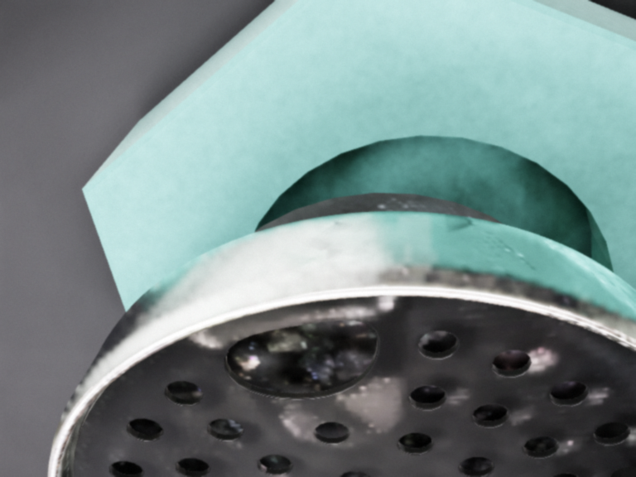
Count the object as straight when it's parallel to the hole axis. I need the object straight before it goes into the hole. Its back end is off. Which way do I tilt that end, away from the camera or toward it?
Toward the camera.
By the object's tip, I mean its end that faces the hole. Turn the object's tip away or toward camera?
away
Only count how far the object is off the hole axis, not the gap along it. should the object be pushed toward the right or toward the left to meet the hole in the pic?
toward the right
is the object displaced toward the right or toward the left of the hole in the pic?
toward the left
